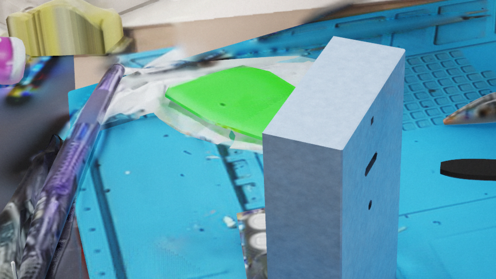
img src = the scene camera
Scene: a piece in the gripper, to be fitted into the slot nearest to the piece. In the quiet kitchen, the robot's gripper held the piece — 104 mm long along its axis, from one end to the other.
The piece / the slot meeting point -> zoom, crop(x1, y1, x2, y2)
crop(276, 40, 496, 260)
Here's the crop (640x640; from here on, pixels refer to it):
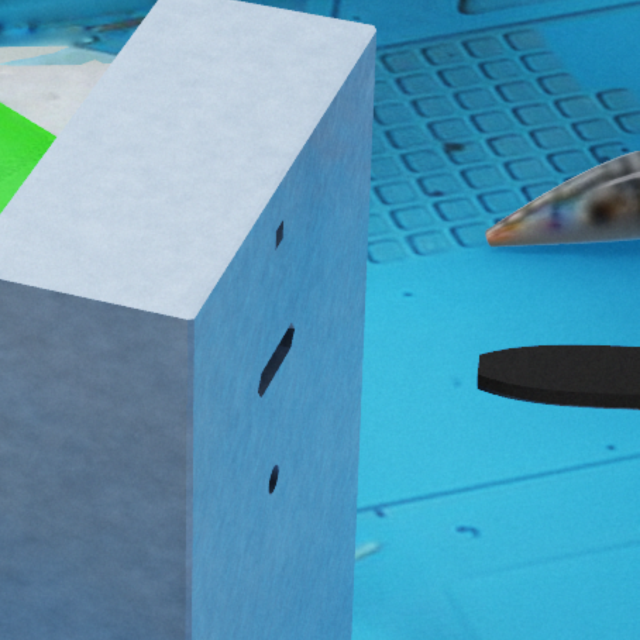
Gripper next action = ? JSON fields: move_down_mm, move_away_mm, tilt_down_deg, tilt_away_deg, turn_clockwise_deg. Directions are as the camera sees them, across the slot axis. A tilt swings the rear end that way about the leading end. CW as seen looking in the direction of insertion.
{"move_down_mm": 3.8, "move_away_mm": -1.2, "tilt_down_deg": 10, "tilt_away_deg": -8, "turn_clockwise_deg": 0}
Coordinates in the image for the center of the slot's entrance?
(276, 360)
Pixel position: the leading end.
(478, 371)
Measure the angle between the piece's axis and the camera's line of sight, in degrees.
86.4°
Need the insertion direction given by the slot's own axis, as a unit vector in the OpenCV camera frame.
[-0.92, -0.20, 0.35]
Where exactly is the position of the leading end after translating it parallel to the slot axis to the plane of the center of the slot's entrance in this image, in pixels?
(285, 330)
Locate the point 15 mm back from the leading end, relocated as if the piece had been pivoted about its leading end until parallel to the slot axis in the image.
(602, 398)
